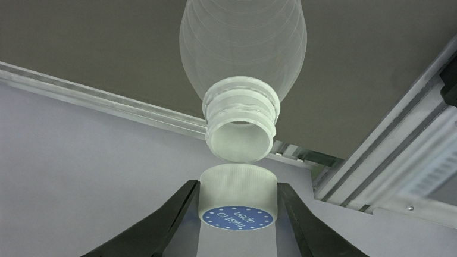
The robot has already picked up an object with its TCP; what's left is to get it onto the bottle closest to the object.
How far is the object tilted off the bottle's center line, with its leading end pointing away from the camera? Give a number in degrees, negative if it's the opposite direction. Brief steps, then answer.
If it were straight, the object would be seen about 51° from end-on
It's seen about 65° from end-on
Its tail end leans 65 - 51 = 14° farther from the camera, so its leading end points closer to the camera
Answer: -14
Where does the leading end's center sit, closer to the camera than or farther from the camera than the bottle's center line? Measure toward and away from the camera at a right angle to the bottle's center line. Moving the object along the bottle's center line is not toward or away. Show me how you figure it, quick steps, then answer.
Leading end at (238, 180), bottle at (240, 142)
Gap along the axis ≈ 6.2 mm
Pushed straight on, it lands at (238, 168)
Its miss has a component of 25.8 px farther from the camera
Scale that way ≈ 1.72 px/mm
Offset = 25.8 / 1.72 = 15.0 mm
Answer: Farther
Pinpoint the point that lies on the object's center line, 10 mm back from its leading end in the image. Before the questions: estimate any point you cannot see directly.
(237, 205)
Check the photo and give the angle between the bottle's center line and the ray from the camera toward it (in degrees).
46
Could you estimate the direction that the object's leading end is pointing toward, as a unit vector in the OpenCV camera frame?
[0.04, -0.84, 0.54]
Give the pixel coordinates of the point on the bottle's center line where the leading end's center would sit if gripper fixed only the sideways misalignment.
(239, 155)
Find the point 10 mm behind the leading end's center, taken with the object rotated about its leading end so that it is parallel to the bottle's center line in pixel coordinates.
(237, 201)
